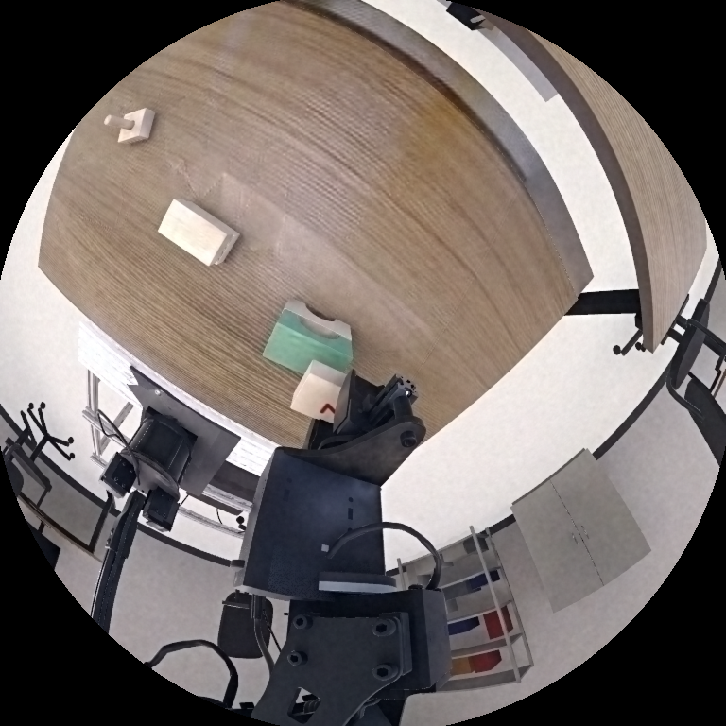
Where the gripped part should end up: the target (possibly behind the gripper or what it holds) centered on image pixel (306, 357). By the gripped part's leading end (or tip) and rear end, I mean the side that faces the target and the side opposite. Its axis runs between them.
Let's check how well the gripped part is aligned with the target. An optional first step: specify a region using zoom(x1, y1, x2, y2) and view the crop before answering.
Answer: zoom(210, 210, 500, 500)
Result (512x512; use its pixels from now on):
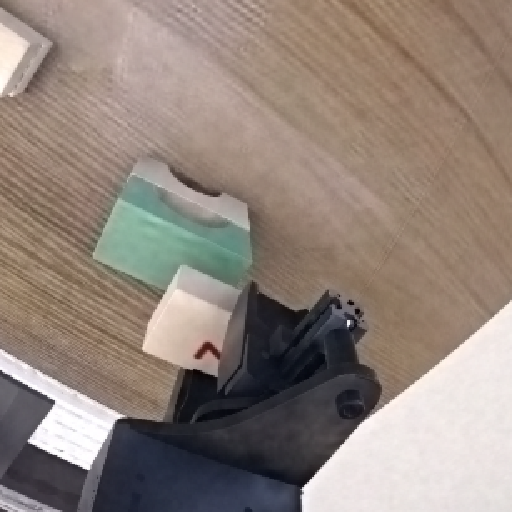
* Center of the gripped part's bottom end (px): (241, 327)
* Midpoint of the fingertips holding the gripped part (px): (245, 337)
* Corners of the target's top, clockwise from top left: (117, 198), (254, 262), (218, 315), (90, 259)
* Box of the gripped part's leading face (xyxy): [148, 261, 333, 380]
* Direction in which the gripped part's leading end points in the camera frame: [-0.05, -0.54, 0.84]
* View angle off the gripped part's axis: 40°
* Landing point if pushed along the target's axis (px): (237, 273)

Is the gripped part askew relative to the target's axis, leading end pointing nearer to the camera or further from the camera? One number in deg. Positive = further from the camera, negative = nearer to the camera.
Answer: -1

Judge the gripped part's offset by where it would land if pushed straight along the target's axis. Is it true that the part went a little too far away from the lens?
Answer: Yes

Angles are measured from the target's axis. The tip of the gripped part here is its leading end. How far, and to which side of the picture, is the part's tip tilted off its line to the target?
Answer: 3° to the right

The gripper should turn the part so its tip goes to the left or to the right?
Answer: So the tip goes to the left.

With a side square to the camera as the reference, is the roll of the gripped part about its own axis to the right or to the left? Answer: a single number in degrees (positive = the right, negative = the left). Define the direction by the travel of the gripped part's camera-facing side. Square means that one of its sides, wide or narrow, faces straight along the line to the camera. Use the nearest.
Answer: +29
